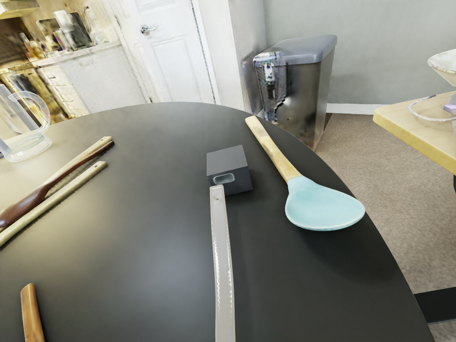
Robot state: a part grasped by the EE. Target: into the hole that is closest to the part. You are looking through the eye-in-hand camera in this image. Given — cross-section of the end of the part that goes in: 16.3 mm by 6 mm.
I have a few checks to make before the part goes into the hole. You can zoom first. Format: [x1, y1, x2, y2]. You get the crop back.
[160, 160, 260, 260]
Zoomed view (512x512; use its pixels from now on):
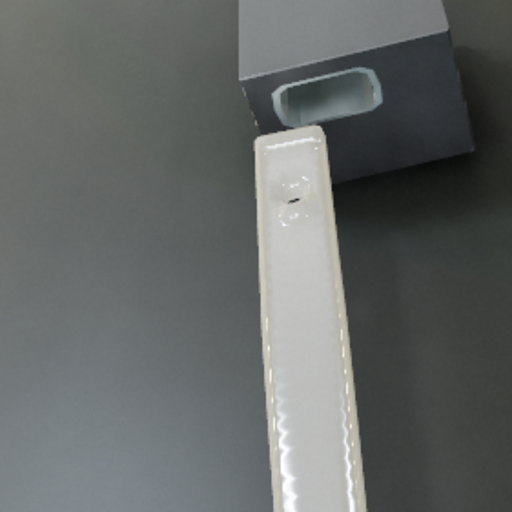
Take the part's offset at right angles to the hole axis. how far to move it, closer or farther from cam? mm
closer, 4 mm
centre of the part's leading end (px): [289, 136]
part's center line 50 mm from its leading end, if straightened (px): [299, 311]
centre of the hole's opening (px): [327, 98]
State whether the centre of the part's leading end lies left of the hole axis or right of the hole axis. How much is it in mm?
left, 9 mm
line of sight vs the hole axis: 39°
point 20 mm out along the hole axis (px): [333, 157]
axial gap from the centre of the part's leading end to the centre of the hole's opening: 7 mm
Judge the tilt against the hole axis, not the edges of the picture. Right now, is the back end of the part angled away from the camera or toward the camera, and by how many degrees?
Away from the camera, 2 degrees
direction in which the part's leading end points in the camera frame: [-0.09, -0.61, 0.78]
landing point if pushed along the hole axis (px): [288, 115]
